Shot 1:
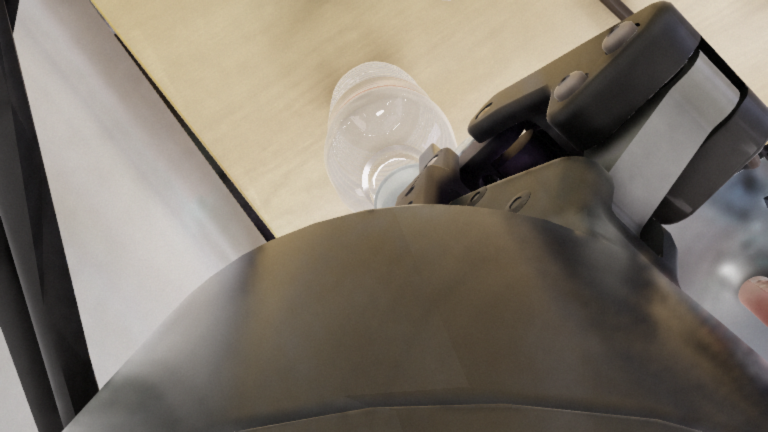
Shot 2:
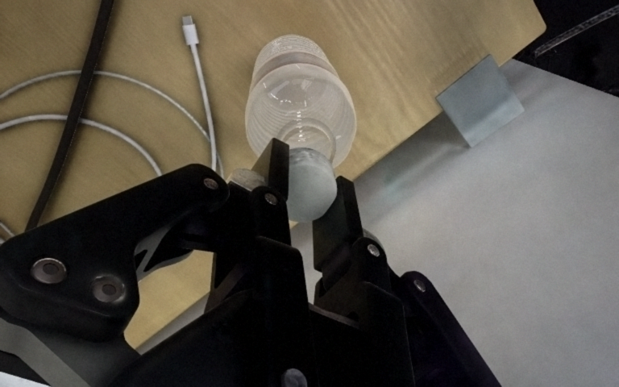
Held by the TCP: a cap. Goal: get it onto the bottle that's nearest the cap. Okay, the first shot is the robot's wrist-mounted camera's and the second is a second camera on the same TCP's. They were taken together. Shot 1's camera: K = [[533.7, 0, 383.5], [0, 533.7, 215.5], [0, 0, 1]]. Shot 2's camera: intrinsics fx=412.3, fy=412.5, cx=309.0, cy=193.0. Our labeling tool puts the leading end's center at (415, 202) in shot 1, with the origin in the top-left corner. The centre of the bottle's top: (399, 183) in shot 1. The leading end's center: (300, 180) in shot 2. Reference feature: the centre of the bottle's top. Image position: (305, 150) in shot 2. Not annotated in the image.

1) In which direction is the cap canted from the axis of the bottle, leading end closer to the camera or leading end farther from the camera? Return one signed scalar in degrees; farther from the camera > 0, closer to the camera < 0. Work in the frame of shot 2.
1
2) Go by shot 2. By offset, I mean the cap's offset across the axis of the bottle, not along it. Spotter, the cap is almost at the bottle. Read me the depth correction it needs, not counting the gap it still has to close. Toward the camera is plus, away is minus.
-2.0 mm
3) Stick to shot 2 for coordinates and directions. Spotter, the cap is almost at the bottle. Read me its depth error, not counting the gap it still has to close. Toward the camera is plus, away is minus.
+2.0 mm
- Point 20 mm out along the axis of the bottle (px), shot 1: (404, 199)
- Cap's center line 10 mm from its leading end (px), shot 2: (303, 191)
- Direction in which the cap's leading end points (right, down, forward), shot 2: [-0.13, -0.45, 0.89]
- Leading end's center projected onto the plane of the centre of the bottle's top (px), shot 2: (296, 148)
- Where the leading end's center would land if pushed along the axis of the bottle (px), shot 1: (404, 172)
